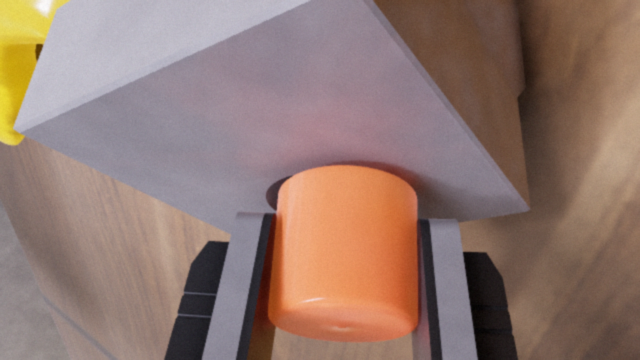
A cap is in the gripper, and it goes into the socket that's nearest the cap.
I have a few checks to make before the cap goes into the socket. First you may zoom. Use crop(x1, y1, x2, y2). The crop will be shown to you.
crop(160, 10, 510, 360)
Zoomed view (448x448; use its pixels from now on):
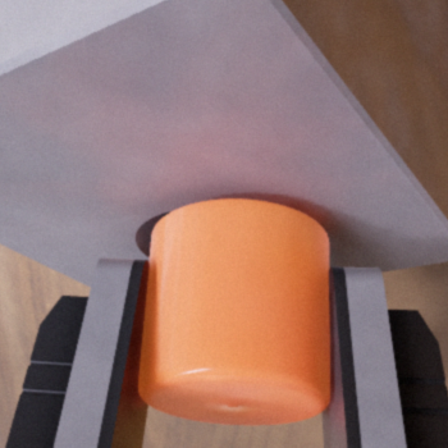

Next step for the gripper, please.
Tilt the cap's rear end 3° away from the camera, pivoting on its leading end. Move the cap 3.0 mm left and 8.0 mm away from the camera. Then guide it straight in.
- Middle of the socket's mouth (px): (220, 246)
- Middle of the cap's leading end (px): (239, 243)
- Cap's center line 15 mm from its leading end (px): (235, 336)
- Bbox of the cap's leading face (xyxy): [151, 198, 328, 279]
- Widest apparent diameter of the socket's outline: 171 px
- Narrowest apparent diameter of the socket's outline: 70 px
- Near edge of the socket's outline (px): (221, 207)
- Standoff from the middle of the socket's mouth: 2.9 mm
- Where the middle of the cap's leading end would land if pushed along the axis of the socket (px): (240, 226)
